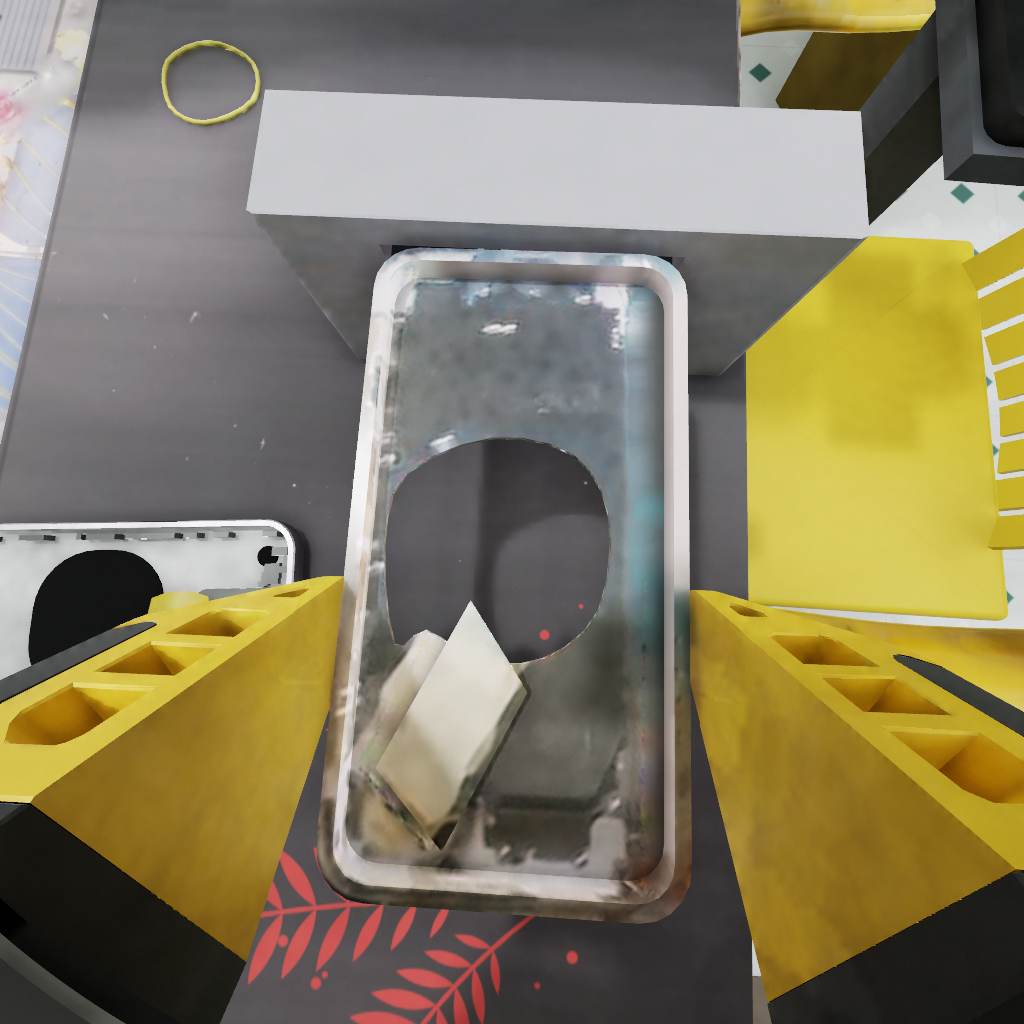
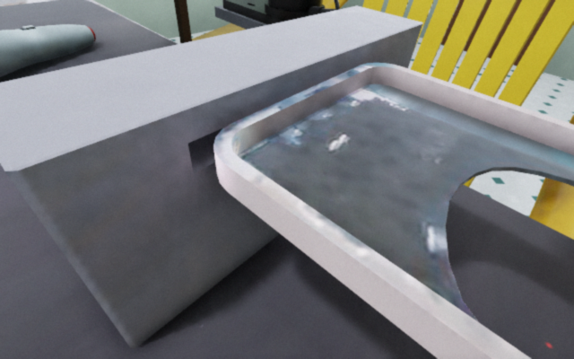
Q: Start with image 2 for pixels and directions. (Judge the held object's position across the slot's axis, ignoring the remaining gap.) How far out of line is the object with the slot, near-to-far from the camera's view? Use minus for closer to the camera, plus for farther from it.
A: -1 mm
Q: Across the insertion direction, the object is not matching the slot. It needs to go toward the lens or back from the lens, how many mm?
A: Back from the lens, 1 mm.
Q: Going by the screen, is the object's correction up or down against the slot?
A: The correction is down on the screen.
